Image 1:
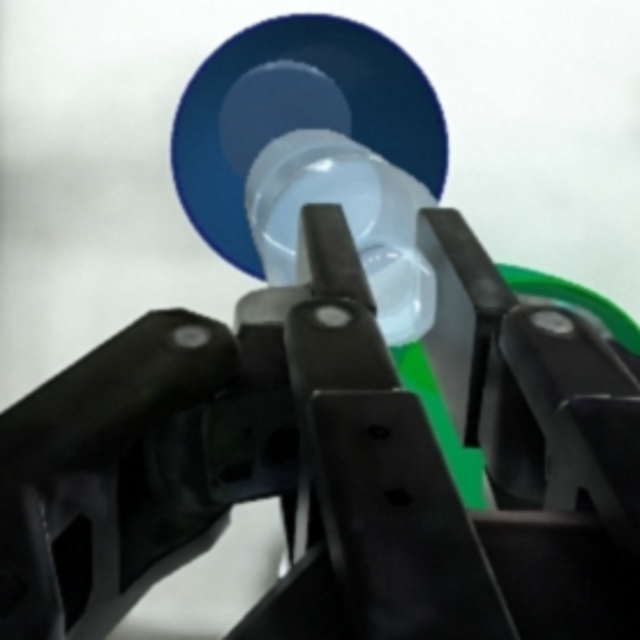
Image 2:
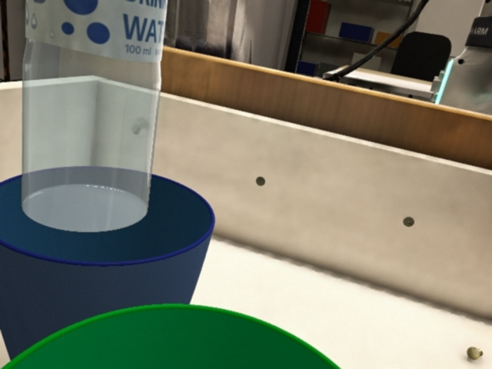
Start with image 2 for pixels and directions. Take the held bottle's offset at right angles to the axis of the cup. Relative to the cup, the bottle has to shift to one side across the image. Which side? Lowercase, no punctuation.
right
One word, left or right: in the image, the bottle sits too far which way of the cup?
left
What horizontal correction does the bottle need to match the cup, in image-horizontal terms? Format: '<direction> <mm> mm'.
right 5.6 mm
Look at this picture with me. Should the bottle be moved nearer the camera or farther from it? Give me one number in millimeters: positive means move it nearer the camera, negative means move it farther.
-10.5 mm
